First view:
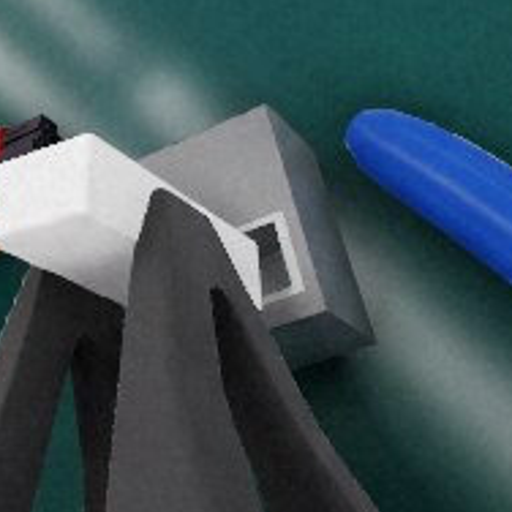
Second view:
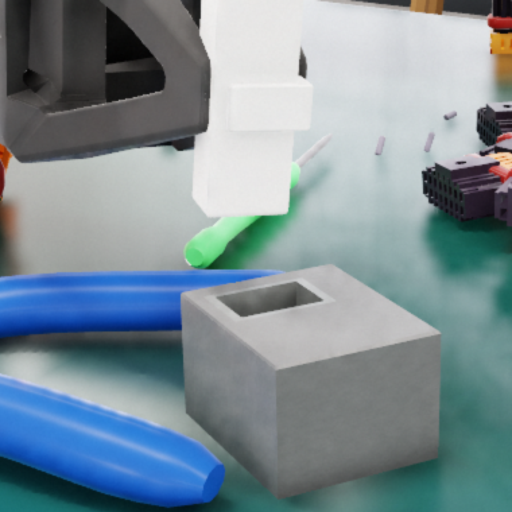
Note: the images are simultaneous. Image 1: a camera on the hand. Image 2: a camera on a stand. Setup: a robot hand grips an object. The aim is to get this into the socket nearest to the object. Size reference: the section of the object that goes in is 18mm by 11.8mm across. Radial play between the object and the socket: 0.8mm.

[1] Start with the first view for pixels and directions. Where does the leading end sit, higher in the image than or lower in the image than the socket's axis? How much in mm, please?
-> lower, 4.9 mm
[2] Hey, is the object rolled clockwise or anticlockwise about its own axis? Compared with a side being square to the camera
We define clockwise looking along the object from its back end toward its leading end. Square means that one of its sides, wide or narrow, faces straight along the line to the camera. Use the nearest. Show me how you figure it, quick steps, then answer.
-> Across its leading end, its midline runs from (214, 254) to (218, 322)
Square to the camera, that would run from (231, 256) to (201, 319)
So it's rolled about 34° anticlockwise
Final answer: anticlockwise
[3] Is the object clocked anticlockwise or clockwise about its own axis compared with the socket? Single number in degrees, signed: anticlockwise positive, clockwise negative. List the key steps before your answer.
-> Across its leading end, its midline runs from (214, 254) to (218, 322)
Matched to the socket, that would run from (210, 255) to (222, 321)
So it's rolled about 9° clockwise
Final answer: -9
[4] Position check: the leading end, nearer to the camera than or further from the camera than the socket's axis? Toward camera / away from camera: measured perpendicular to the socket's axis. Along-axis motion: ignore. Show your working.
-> The first view: leading end at (216, 287), socket at (238, 268)
The second view: leading end at (239, 207), socket at (269, 298)
Let g be the gap along the axis, d the offset away from the first view's camera, and s the offset downward in the first view
s ≈ 4.9 mm
In the first view it looks 1.7 mm out along the axis: 0.49 g + 0.87 d - 0.03 s = 1.7
In the second view it looks 19.5 mm out along the axis: 0.93 g - 0.12 d + 0.34 s = 19.5
Solving: g = 18.1 mm, d = -8.1 mm
Final answer: nearer
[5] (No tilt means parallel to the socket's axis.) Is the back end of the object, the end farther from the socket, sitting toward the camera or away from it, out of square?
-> Away from it
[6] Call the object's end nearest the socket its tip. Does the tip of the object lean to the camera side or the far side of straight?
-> It leans to the camera side, by 5°.
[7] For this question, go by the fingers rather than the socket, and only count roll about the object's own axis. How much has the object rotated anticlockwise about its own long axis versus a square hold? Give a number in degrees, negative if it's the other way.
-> -8
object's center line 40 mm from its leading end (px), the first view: (71, 206)
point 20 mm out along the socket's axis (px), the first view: (190, 239)
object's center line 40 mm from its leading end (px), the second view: (250, 21)
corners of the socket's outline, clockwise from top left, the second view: (214, 297), (296, 281), (324, 300), (241, 317)
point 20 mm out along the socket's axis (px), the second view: (267, 209)
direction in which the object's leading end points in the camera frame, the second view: [-0.08, 0.92, 0.40]
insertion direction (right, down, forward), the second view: [0.01, 0.93, 0.38]
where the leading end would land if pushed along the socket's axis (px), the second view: (242, 287)
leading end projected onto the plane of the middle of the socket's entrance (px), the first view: (259, 311)
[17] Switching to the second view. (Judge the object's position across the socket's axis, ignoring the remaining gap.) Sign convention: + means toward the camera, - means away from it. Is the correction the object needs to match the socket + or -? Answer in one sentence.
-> The correction is +.
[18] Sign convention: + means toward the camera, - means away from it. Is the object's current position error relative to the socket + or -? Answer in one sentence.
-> The error is -.
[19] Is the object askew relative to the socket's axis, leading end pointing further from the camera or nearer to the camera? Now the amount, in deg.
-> further, 1°
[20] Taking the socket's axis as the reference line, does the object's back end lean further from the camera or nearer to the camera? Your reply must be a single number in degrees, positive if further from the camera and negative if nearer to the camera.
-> -1
